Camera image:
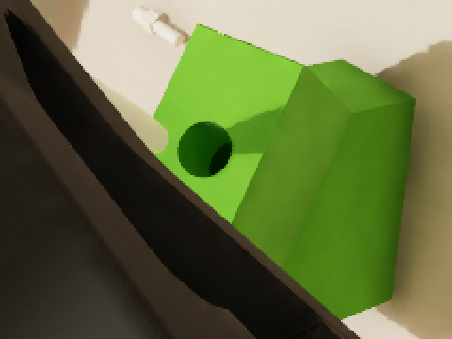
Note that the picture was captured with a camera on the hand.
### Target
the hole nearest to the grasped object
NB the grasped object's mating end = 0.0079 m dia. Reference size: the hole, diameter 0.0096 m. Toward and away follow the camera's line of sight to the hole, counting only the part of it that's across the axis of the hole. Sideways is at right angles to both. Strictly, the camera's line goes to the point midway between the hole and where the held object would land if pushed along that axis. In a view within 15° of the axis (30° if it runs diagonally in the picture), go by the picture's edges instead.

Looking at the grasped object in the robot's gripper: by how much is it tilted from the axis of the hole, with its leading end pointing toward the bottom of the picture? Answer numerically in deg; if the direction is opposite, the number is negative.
-2
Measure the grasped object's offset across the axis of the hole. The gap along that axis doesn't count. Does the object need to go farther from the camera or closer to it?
Closer to the camera, by 4 mm.
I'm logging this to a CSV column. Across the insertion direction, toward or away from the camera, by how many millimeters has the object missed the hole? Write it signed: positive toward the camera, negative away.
-4
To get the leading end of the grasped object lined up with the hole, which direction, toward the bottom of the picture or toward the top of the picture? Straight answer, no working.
Up
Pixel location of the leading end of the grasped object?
[156, 140]
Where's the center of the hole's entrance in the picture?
[204, 149]
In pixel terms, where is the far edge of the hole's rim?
[181, 136]
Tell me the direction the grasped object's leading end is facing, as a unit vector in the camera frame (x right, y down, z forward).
[0.42, 0.26, 0.87]
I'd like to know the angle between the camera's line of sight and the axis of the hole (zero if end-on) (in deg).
23
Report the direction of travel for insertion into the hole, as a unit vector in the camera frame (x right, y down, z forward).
[0.37, 0.27, 0.89]
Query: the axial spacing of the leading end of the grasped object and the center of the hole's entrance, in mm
10
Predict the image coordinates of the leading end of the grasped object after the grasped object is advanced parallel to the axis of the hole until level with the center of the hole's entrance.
[178, 152]
